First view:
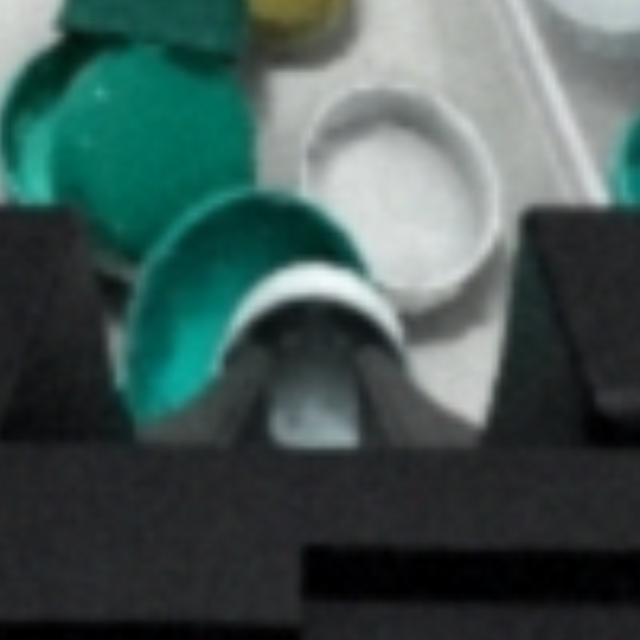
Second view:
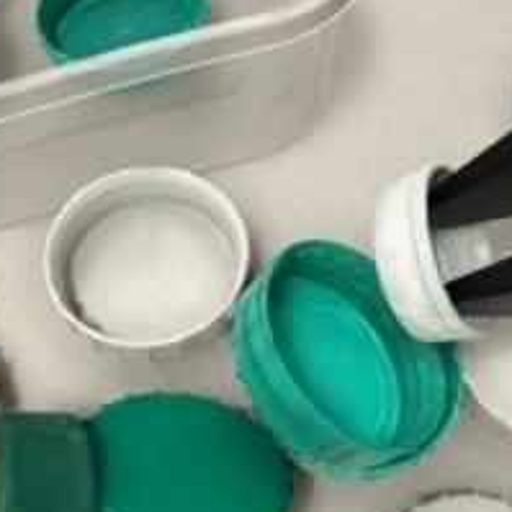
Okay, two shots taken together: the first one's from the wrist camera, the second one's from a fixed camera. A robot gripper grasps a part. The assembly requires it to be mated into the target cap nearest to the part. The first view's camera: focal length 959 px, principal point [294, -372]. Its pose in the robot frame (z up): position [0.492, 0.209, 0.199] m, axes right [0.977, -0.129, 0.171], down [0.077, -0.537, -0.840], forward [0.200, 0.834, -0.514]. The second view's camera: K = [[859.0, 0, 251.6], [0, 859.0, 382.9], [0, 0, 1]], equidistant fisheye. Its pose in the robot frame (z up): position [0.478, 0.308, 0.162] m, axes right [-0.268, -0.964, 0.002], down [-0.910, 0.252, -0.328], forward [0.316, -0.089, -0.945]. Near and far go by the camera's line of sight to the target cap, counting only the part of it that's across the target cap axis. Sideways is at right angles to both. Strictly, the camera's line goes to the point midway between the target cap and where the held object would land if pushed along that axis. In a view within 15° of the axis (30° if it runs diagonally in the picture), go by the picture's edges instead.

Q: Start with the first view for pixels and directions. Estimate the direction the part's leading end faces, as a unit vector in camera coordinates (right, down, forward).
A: [0.05, 0.11, 0.99]

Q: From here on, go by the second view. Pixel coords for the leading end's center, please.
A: [406, 263]

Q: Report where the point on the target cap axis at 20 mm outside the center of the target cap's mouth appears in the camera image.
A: [445, 284]

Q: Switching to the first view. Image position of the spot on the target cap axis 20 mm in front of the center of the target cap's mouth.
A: [282, 390]

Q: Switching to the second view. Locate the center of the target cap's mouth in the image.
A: [362, 341]

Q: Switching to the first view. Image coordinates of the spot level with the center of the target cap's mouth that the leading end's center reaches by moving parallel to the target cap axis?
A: [292, 322]

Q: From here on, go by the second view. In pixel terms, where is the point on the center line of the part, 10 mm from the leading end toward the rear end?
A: [463, 249]

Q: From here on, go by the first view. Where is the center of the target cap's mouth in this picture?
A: [256, 342]

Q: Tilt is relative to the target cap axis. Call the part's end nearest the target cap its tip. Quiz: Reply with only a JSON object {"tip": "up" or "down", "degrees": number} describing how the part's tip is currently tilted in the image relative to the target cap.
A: {"tip": "up", "degrees": 15}

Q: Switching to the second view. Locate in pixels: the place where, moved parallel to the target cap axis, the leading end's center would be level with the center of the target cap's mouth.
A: [342, 310]

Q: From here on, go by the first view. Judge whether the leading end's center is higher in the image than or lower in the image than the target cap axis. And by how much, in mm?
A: higher, 2 mm

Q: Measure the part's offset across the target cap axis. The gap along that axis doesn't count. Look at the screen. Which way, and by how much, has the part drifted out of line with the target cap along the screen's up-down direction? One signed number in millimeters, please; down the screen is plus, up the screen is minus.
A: -2 mm

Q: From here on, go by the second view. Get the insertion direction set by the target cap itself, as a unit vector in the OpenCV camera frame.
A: [-0.58, 0.41, 0.70]

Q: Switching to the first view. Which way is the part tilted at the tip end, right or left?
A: Right

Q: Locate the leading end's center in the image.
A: [316, 356]

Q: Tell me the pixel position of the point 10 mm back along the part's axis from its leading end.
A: [314, 404]
